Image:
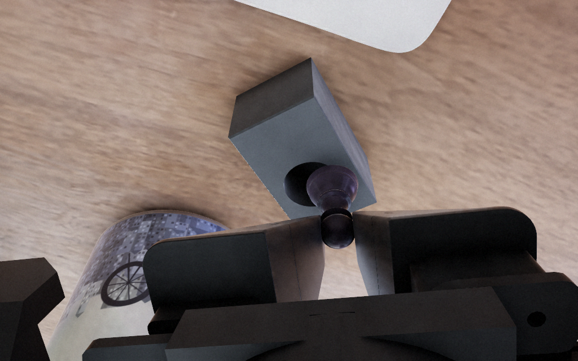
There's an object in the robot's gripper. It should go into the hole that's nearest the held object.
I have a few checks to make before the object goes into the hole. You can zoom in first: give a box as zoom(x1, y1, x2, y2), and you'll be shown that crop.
zoom(260, 110, 410, 260)
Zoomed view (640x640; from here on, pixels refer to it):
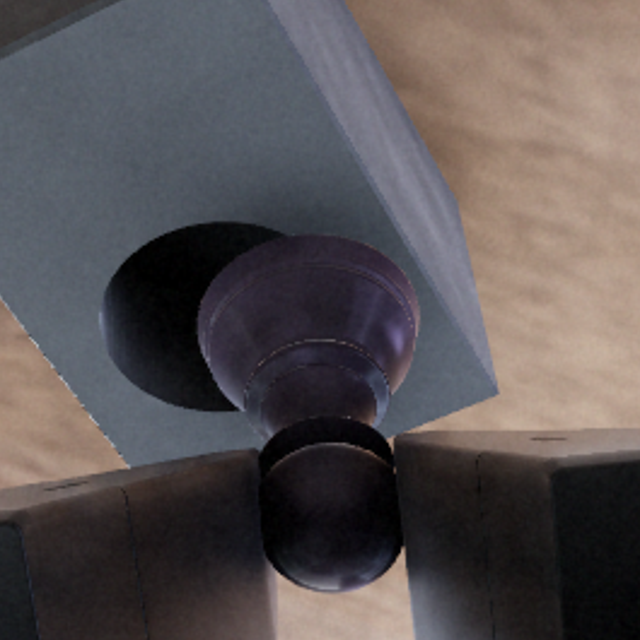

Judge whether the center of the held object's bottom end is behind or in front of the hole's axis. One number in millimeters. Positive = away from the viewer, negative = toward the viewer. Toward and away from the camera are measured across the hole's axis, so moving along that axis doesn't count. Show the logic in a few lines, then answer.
Leading end at (307, 322), hole at (221, 320)
Gap along the axis ≈ 7.1 mm
Pushed straight in, it lands at (302, 274)
Its miss has a component of 39.3 px toward the viewer
Scale that way ≈ 8.33 px/mm
Offset = 39.3 / 8.33 = 4.7 mm
Answer: -4.7

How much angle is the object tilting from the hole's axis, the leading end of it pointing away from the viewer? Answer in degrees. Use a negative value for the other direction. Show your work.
Leading end at (307, 322)
30 mm back along its center line: (336, 555)
If it were straight, that would be at (333, 558)
The difference has a component of 2.5 px toward the viewer
At about 8.96 px/mm, that's 2.5 / 8.96 = 0.3 mm
Its back end leans asin(0.3 / 30) = 1° that way, so its leading end points away from the viewer
Answer: 1
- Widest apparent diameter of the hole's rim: 244 px
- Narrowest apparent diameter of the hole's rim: 189 px
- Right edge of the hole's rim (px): (343, 310)
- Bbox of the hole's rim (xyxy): [100, 221, 343, 411]
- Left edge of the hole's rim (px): (100, 329)
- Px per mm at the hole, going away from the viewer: 8.2
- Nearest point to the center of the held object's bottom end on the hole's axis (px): (224, 368)
